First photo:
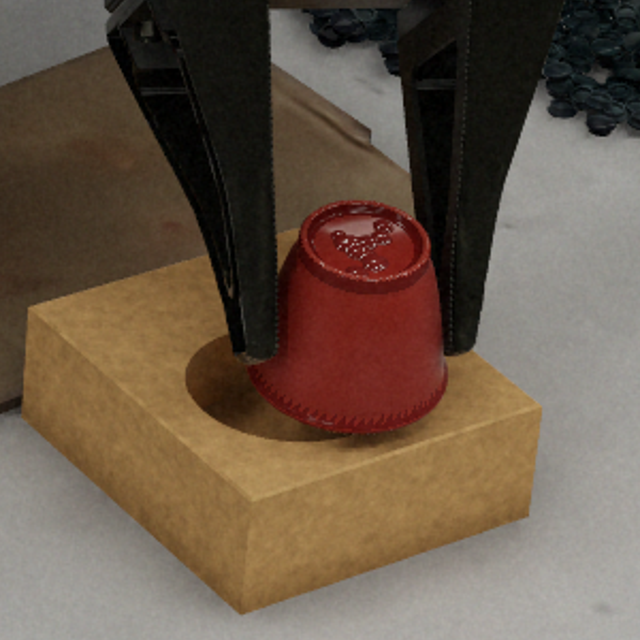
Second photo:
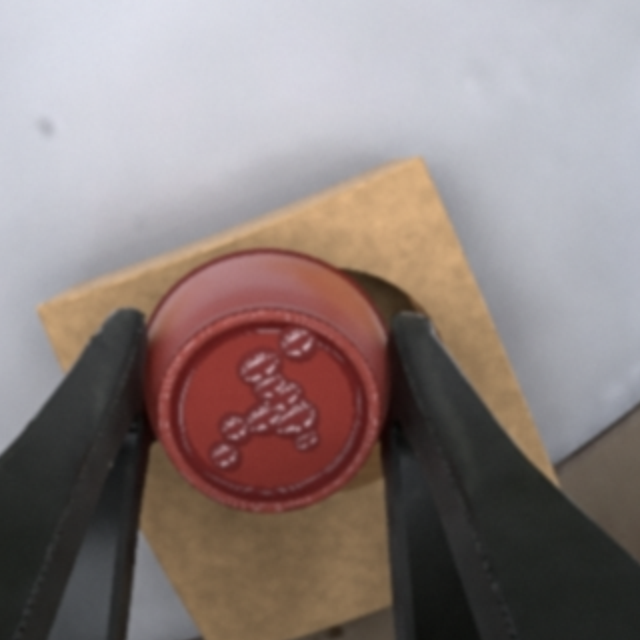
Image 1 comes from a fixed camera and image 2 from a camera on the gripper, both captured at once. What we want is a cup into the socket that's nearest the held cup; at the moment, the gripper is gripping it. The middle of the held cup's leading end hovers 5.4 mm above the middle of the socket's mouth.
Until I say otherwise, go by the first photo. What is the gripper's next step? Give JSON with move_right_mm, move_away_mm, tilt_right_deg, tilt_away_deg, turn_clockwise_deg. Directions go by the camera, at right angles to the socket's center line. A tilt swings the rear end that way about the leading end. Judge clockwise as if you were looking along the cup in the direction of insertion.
{"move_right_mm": -10.5, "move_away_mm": 1.7, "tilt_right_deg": -2, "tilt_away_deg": 6, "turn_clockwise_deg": 0}
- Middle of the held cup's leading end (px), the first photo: [346, 370]
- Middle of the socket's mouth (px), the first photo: [290, 383]
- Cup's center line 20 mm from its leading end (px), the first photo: [358, 288]
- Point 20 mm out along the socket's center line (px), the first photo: [298, 295]
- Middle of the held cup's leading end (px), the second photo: [266, 370]
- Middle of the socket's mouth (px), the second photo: [326, 386]
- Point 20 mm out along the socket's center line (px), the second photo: [339, 427]
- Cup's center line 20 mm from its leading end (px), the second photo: [267, 394]
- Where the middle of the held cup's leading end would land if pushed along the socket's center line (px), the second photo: [265, 361]
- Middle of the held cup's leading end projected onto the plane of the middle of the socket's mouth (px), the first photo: [344, 393]
